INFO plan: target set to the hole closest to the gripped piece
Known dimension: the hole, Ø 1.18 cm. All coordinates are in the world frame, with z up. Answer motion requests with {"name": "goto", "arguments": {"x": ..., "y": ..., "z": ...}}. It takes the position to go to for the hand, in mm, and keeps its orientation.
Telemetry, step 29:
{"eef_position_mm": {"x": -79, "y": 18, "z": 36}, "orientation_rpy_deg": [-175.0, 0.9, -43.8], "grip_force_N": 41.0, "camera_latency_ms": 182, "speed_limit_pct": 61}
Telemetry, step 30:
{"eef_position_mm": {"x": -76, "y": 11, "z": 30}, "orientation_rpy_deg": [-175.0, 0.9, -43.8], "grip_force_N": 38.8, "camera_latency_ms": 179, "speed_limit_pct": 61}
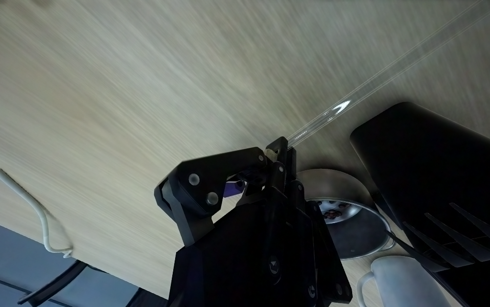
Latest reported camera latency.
179 ms

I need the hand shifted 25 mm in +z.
{"name": "goto", "arguments": {"x": -76, "y": 11, "z": 55}}
